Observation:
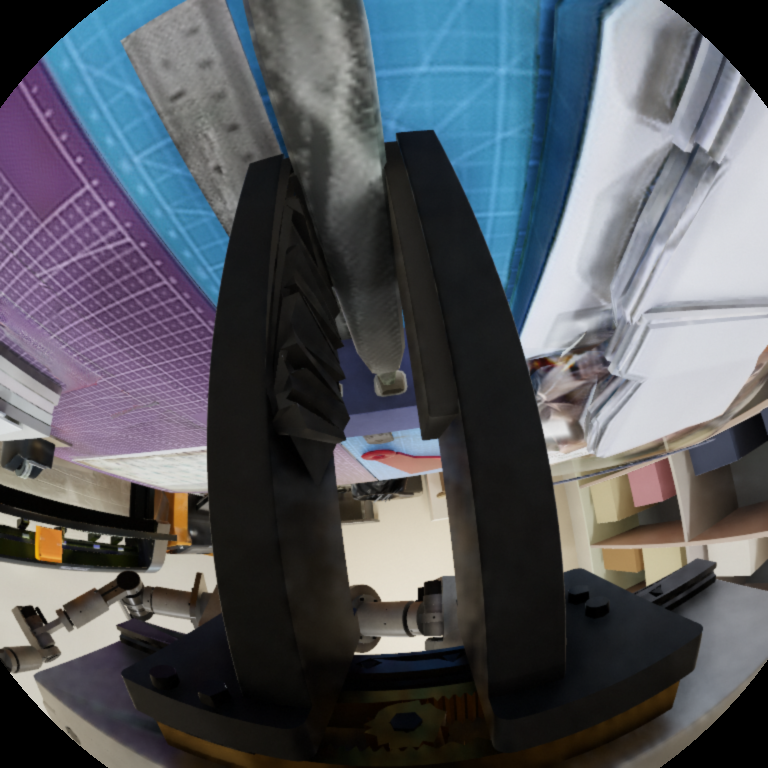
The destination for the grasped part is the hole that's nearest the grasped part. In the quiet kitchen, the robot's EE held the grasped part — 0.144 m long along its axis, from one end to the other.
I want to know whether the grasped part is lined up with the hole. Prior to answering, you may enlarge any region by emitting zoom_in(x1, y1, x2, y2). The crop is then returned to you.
zoom_in(320, 300, 470, 450)
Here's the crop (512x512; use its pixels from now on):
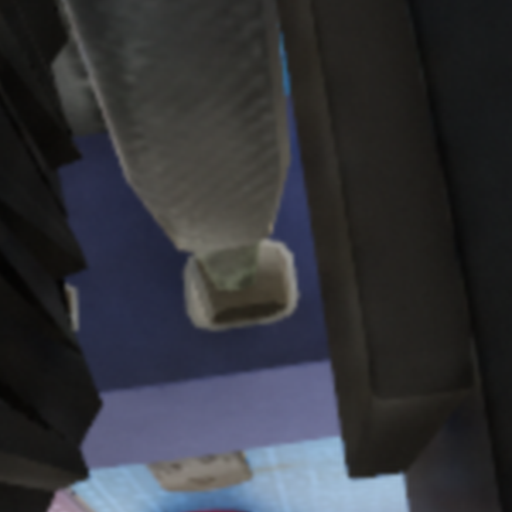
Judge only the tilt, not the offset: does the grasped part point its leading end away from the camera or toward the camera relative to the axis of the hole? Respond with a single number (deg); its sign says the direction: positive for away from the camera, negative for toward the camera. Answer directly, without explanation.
1.2
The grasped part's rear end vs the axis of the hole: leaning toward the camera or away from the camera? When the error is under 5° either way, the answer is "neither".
neither
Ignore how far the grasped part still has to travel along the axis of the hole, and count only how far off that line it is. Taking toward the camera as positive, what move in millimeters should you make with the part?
-8 mm
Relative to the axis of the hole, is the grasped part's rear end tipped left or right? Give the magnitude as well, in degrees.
right, 1.4°
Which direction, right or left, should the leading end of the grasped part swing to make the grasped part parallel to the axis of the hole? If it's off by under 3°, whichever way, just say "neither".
neither
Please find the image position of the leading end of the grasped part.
[236, 286]
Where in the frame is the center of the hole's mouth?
[240, 284]
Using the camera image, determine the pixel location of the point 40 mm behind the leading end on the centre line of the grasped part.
[188, 72]
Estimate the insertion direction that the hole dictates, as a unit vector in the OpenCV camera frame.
[0.13, 0.42, 0.90]
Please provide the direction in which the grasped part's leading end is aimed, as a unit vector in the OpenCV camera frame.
[0.11, 0.41, 0.91]
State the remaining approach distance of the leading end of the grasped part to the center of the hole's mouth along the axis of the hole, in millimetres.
17 mm
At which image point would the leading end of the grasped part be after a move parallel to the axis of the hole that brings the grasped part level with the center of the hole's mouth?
[252, 344]
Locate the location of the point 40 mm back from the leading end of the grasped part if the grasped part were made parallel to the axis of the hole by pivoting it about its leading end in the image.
[173, 67]
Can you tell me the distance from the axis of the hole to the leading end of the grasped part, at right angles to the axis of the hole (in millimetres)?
8 mm
